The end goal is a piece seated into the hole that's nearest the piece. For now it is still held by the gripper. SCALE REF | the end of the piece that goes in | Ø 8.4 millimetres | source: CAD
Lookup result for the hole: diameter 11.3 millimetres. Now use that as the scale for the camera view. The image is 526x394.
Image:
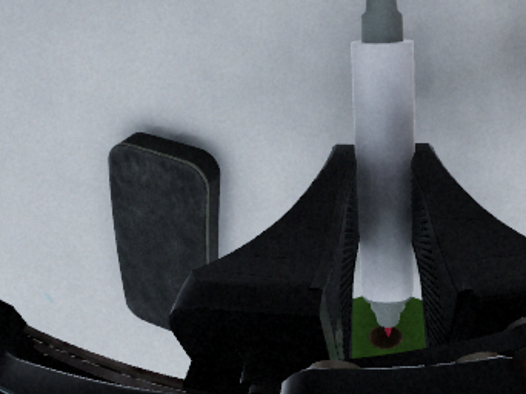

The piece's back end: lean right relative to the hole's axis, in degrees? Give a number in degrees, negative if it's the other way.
-1
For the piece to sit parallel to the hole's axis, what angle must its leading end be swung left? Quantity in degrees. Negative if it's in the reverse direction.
1
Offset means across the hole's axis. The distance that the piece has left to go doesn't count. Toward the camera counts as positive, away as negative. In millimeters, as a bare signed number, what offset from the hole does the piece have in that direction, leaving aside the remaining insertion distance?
4
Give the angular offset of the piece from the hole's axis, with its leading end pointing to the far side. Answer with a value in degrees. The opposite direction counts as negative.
-3
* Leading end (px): (388, 336)
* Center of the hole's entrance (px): (385, 336)
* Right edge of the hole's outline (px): (401, 336)
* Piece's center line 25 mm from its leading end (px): (387, 283)
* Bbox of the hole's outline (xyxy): [369, 326, 401, 347]
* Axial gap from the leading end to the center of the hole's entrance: 5 mm
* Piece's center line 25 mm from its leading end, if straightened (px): (389, 285)
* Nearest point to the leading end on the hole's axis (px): (385, 328)
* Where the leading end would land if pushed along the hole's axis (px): (388, 344)
